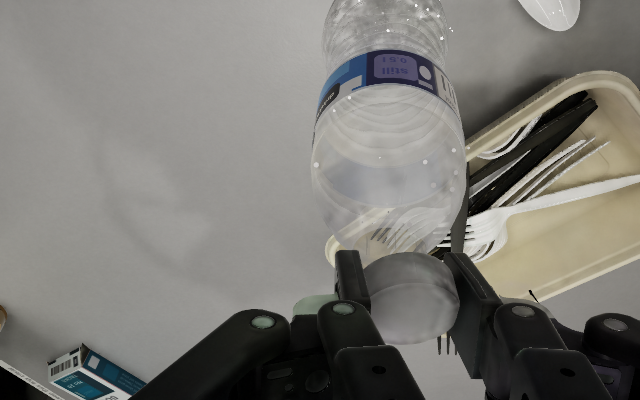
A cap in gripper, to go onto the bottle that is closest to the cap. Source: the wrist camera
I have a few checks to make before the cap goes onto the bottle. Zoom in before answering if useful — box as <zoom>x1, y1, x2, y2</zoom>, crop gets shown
<zoom>320, 170, 510, 360</zoom>
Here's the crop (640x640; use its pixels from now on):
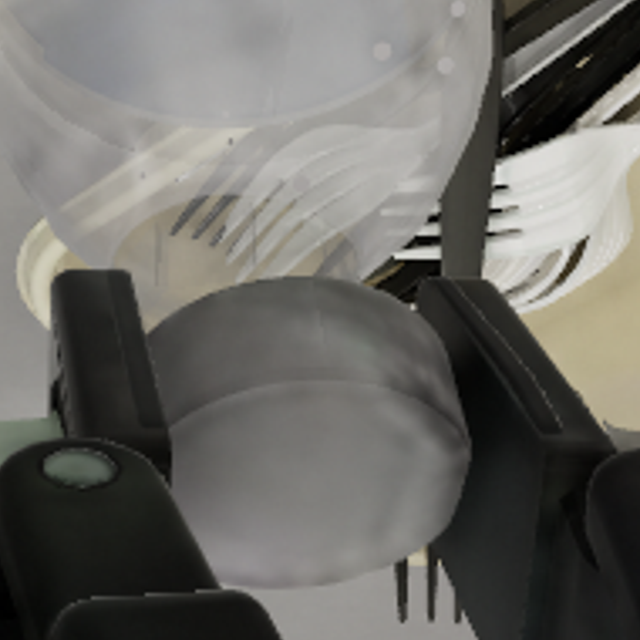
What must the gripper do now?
Tilt the cap's tail end 5° to the left, pivoting on its leading end. Shift the cap 4 mm to the left and 7 mm further from the camera. Then slide it straight on.
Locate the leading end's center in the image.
(281, 384)
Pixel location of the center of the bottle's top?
(235, 351)
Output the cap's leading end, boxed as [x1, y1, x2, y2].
[115, 270, 447, 485]
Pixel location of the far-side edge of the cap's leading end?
(283, 485)
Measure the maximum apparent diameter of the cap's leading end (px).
333 px
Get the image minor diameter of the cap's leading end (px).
212 px
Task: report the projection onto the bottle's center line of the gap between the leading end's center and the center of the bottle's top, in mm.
10 mm
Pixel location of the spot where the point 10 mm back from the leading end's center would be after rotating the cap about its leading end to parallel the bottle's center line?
(285, 476)
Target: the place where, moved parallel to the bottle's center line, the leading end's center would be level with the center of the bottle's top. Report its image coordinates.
(277, 304)
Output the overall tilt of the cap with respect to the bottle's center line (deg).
5°
